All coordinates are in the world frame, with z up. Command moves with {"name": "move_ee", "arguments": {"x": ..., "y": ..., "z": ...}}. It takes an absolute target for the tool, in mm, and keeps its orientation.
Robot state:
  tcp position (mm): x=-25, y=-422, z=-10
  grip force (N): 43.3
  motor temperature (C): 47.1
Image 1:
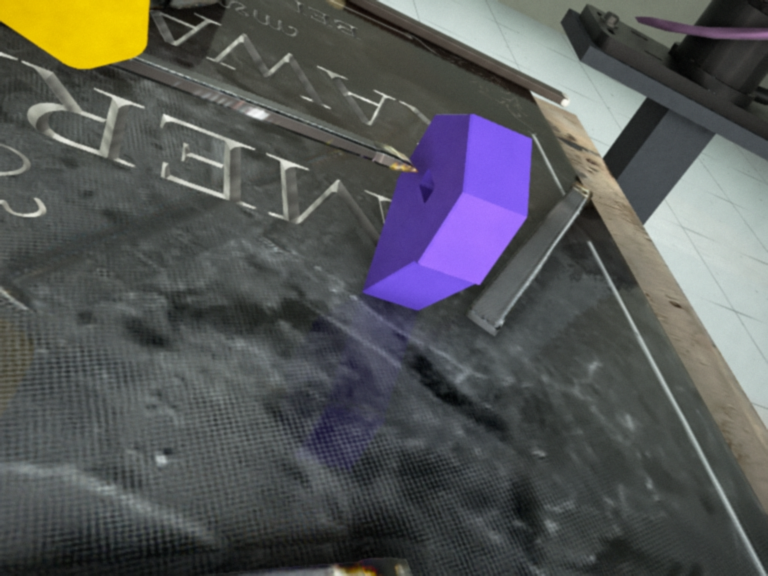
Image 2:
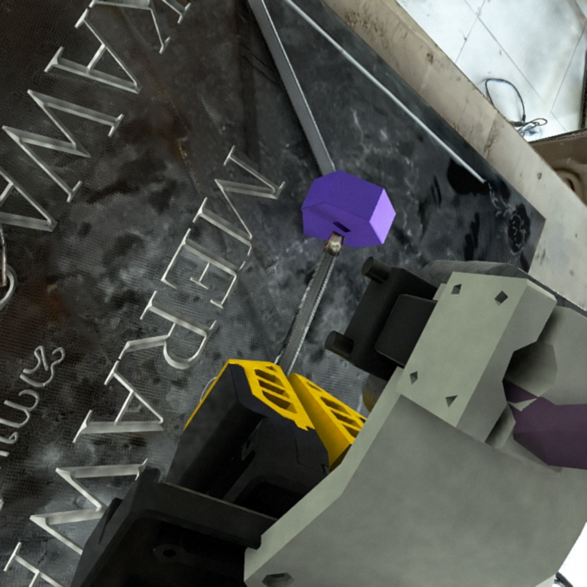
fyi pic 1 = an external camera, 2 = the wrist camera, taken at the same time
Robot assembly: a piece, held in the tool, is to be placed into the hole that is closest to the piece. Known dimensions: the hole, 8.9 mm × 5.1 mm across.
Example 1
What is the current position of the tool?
x=-25, y=-422, z=-10
